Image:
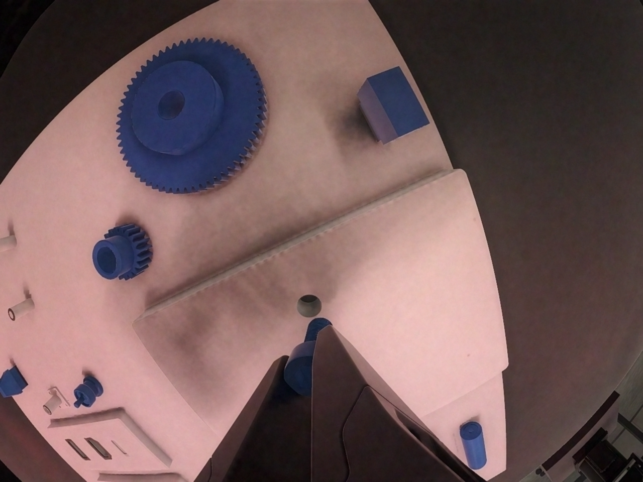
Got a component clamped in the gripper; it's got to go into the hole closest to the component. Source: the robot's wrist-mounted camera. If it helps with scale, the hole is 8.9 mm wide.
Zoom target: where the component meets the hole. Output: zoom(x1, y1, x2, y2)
zoom(270, 260, 370, 360)
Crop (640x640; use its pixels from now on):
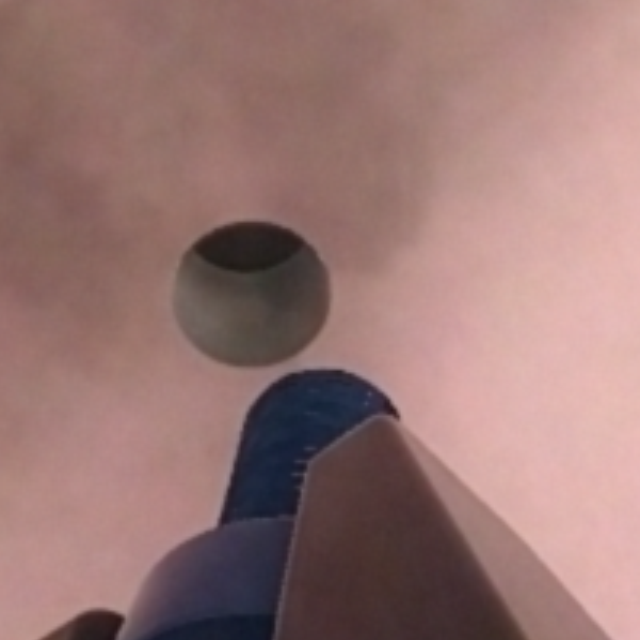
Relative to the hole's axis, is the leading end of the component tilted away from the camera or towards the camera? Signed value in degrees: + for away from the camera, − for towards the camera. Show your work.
Leading end at (324,436)
10 mm back along its center line: (305,529)
If it were straight, that would be at (337,536)
The difference has a component of 8.8 px towards the camera
At about 17.98 px/mm, that's 8.8 / 17.98 = 0.5 mm
Its rear end leans asin(0.5 / 10) = 3° that way, so its leading end points away from the camera
Answer: 3
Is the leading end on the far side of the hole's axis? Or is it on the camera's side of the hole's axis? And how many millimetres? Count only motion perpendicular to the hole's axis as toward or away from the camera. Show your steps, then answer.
Leading end at (324,436), hole at (251,296)
Gap along the axis ≈ 11.8 mm
Pushed straight in, it lands at (311,340)
Its miss has a component of 48.6 px away from the camera
Scale that way ≈ 15.78 px/mm
Offset = 48.6 / 15.78 = 3.1 mm
Answer: 3.1 mm to the far side
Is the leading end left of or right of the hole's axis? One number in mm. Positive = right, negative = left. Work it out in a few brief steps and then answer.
Leading end at (324,436), hole at (251,296)
Gap along the axis ≈ 11.8 mm
Pushed straight in, it lands at (311,340)
Its miss has a component of 56.2 px right
Scale that way ≈ 17.44 px/mm
Offset = 56.2 / 17.44 = 3.2 mm
Answer: 3.2
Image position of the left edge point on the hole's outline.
(172,303)
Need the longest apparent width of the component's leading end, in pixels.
161
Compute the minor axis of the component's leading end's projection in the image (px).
140
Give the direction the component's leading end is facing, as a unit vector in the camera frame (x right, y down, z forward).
[0.08, -0.15, 0.99]
